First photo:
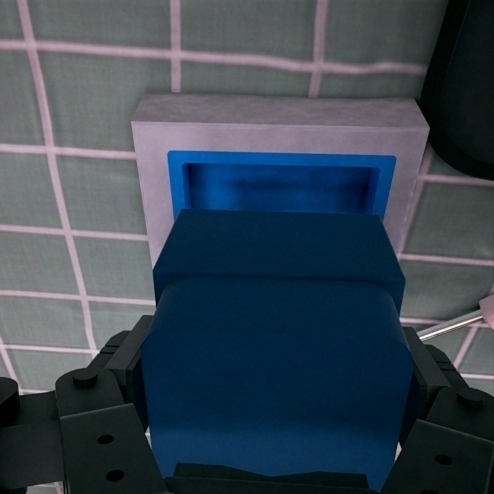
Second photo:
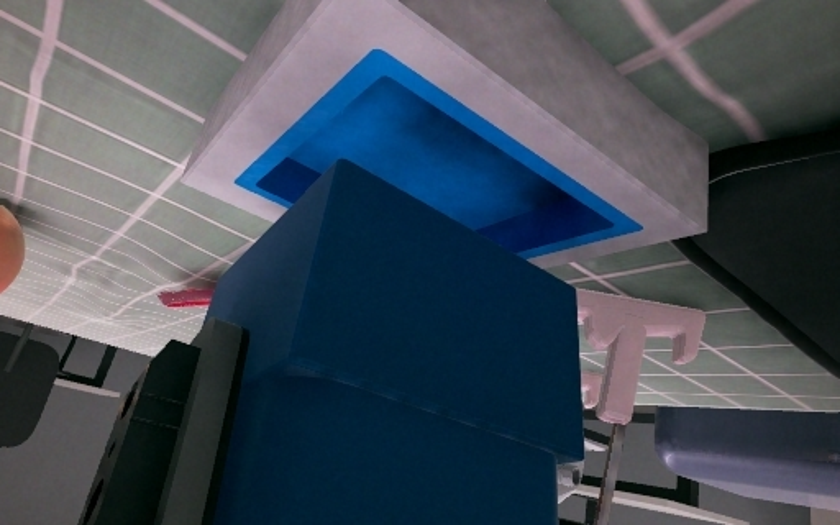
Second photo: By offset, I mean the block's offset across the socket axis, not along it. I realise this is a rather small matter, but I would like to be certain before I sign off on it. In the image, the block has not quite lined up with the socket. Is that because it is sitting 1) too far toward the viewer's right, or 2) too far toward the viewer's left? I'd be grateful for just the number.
2

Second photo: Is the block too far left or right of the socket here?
left

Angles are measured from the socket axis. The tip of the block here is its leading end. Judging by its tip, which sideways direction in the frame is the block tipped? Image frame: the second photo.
Left

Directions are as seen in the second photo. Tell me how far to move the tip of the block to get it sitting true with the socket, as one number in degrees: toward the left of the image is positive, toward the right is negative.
-4°

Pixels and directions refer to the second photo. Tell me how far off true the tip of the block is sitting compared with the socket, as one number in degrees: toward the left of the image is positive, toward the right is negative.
4°

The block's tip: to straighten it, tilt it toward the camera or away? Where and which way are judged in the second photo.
Toward, by 11°.

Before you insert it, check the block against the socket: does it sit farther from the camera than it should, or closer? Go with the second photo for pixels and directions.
Farther
